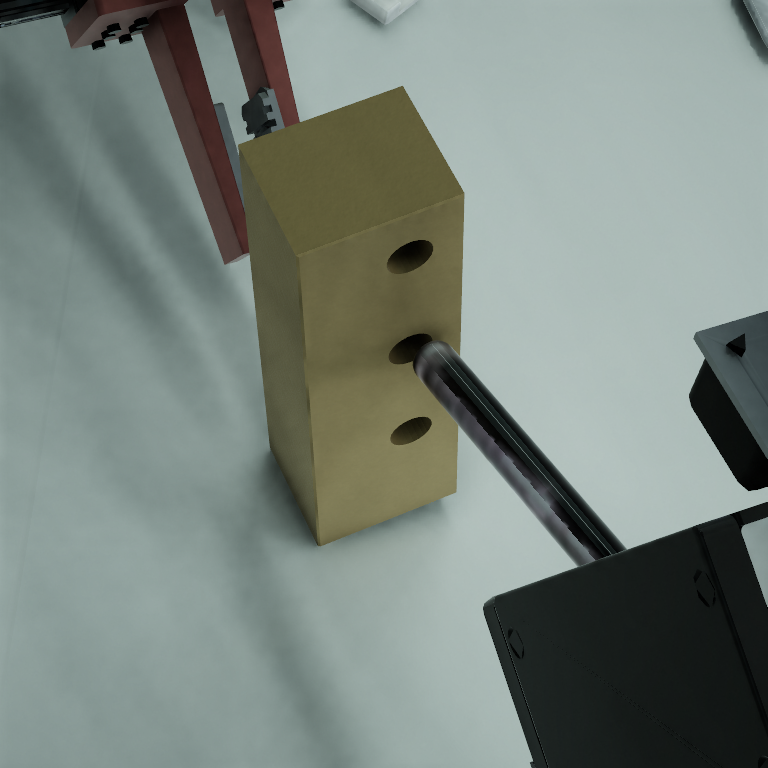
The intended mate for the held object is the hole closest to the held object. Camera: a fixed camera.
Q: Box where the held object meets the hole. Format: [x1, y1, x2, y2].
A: [330, 320, 520, 510]
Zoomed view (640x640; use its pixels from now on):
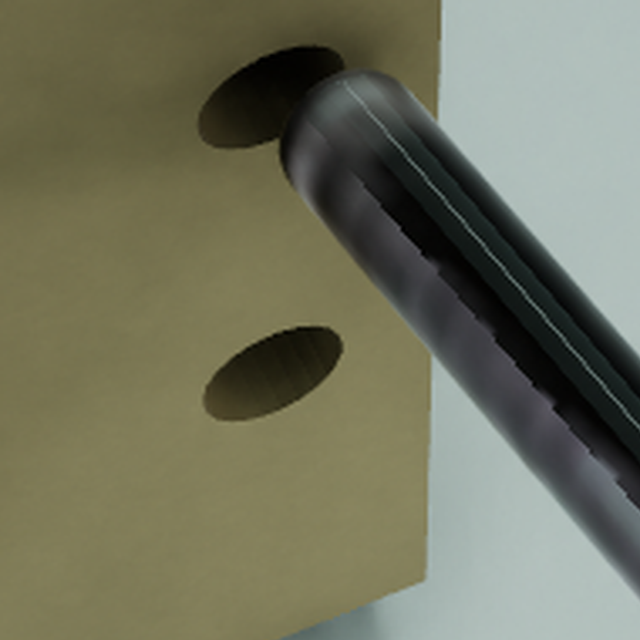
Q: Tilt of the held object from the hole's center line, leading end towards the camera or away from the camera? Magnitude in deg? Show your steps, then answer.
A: If it were straight, the held object would be seen about 61° from end-on
It's seen about 44° from end-on
Its rear end leans 61 - 44 = 17° towards the camera, so its leading end points away from the camera
Final answer: away, 17°
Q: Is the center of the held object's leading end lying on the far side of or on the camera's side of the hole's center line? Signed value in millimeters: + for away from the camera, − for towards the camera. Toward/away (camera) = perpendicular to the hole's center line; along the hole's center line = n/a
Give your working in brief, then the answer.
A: Leading end at (336, 121), hole at (271, 97)
Gap along the axis ≈ 3.7 mm
Pushed straight in, it lands at (315, 82)
Its miss has a component of 7.7 px away from the camera
Scale that way ≈ 6.76 px/mm
Offset = 7.7 / 6.76 = 1.1 mm
Final answer: 1.1
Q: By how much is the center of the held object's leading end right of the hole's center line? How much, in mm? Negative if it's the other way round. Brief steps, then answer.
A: Leading end at (336, 121), hole at (271, 97)
Gap along the axis ≈ 3.7 mm
Pushed straight in, it lands at (315, 82)
Its miss has a component of 45.7 px right
Scale that way ≈ 13.75 px/mm
Offset = 45.7 / 13.75 = 3.3 mm
Final answer: 3.3
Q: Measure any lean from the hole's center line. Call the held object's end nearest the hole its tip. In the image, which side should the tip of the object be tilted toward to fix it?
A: Right
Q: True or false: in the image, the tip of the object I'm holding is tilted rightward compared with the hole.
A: False
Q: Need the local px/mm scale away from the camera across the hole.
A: 6.8
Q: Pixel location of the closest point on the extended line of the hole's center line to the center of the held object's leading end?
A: (292, 136)
